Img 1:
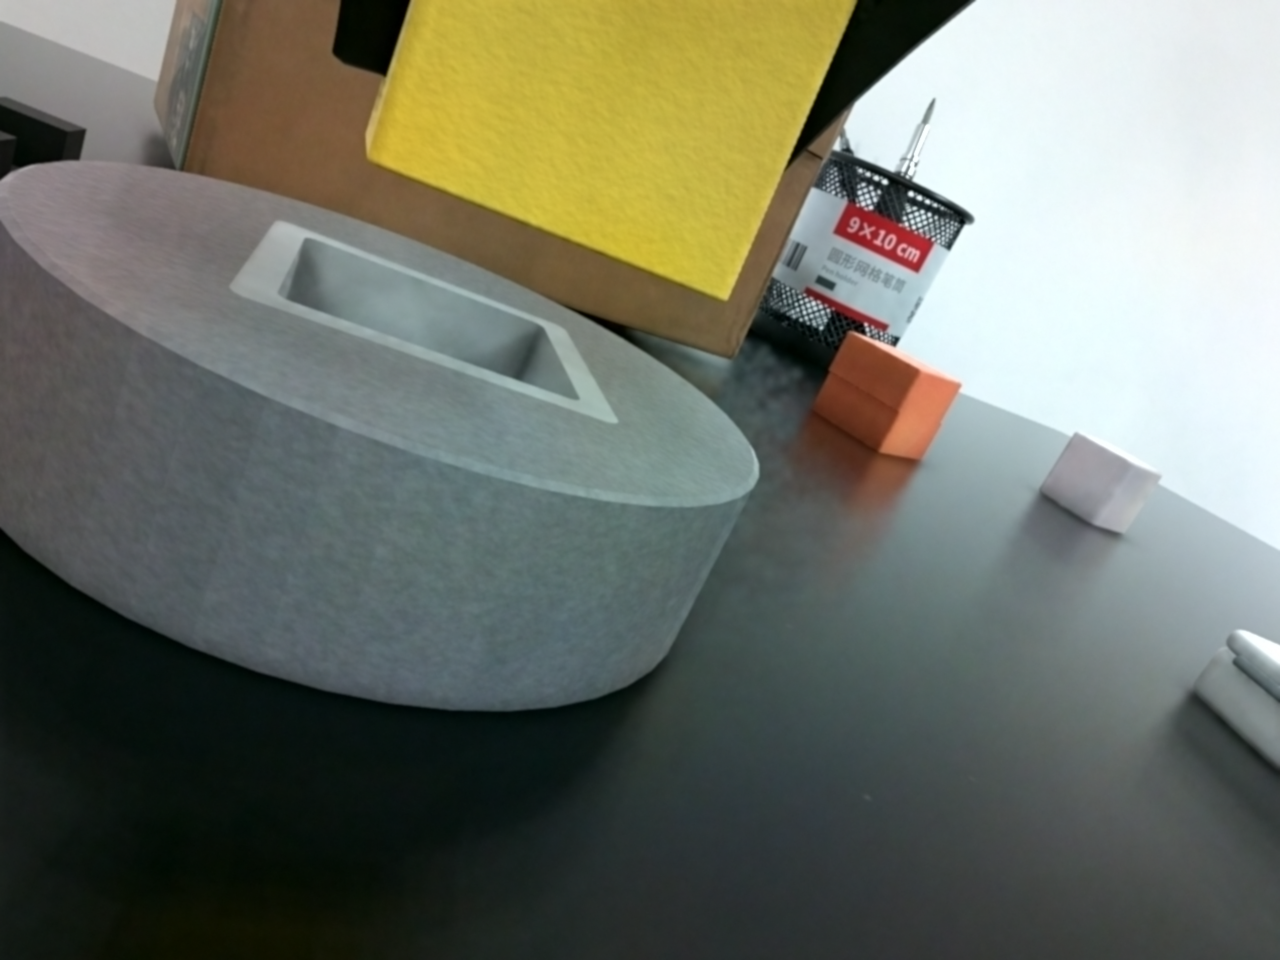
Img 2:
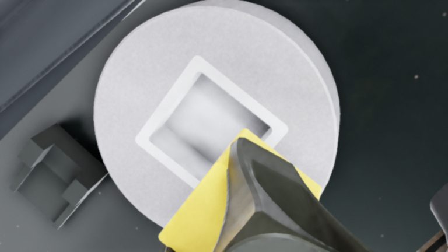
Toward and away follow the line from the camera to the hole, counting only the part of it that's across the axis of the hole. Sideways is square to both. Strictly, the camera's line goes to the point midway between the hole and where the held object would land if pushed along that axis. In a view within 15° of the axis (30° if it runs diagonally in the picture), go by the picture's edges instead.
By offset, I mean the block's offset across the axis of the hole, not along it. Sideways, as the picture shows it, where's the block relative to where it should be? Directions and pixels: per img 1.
Too far right

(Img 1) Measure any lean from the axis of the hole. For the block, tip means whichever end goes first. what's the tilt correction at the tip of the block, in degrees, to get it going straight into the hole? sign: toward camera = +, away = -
-2°

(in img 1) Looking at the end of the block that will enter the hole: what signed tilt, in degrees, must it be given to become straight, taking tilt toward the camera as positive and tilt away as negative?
-2°

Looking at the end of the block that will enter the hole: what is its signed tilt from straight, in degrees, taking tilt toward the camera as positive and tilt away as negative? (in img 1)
2°

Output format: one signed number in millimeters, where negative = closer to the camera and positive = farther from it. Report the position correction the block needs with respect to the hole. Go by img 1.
24
